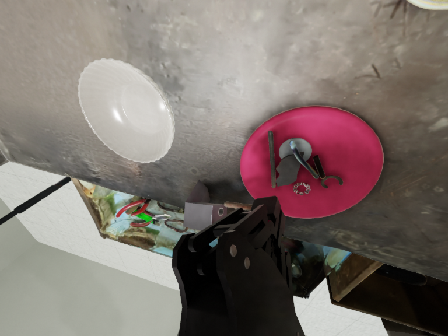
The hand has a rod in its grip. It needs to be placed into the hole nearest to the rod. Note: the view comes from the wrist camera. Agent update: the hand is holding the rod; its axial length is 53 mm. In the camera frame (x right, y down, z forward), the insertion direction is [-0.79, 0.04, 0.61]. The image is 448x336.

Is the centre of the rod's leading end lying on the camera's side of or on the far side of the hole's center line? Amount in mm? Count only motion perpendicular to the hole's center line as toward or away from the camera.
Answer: 9 mm to the camera's side
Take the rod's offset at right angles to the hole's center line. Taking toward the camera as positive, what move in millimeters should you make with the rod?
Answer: -9 mm
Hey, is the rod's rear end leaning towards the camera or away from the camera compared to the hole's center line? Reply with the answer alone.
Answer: Towards
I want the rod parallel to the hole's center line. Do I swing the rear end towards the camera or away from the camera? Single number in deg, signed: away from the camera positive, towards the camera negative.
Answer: 8
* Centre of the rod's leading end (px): [224, 204]
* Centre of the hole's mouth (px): [220, 211]
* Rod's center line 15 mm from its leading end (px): [237, 205]
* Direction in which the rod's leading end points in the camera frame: [-0.70, 0.05, 0.71]
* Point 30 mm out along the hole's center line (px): [247, 215]
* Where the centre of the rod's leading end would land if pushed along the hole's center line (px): [216, 203]
